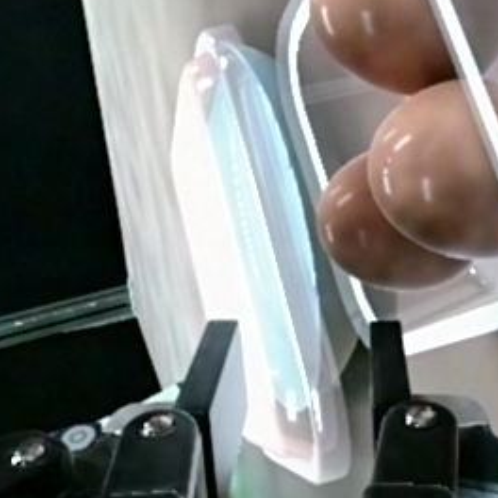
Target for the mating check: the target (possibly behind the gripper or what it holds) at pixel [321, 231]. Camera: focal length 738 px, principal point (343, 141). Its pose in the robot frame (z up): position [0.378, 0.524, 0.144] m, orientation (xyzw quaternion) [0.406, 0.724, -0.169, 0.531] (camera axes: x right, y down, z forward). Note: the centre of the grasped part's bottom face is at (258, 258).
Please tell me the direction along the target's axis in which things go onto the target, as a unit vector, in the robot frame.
[0.00, 0.00, -1.00]
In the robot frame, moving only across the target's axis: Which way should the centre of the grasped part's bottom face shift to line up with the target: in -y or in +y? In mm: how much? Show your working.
Move down in the image ≈ -2.8 mm, along [0.64, 0.77, 0.00]
Move away from the camera ≈ -8.6 mm, along [0.77, -0.64, 0.00]
y: -2.8 × 0.77 + -8.6 × -0.64 = 3.3 mm
So: 3.3 mm +y
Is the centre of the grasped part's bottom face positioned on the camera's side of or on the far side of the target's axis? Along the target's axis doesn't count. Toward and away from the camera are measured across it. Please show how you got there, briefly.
Leading end at (258, 258), target at (321, 231)
Gap along the axis ≈ 15.8 mm
Pushed straight on, it lands at (314, 244)
Its miss has a component of 10.5 px away from the camera
Scale that way ≈ 1.22 px/mm
Offset = 10.5 / 1.22 = 8.6 mm
So: Far side
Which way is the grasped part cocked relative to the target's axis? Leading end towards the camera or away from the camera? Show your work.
If it were straight, the grasped part would be seen about 76° from end-on
It's seen about 80° from end-on
Its tail end leans 80 - 76 = 4° away from the camera, so its leading end points towards the camera
So: Towards
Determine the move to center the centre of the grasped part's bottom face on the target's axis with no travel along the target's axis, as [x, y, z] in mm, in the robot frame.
[-8.4, 3.3, 0.0]
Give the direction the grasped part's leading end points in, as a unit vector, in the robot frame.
[-0.05, 0.04, -1.00]
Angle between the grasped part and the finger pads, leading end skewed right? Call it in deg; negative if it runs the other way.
68
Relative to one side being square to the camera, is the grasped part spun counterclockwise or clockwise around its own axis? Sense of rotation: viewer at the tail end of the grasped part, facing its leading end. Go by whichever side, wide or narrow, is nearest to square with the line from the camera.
Counterclockwise
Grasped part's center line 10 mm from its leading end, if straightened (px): (221, 268)
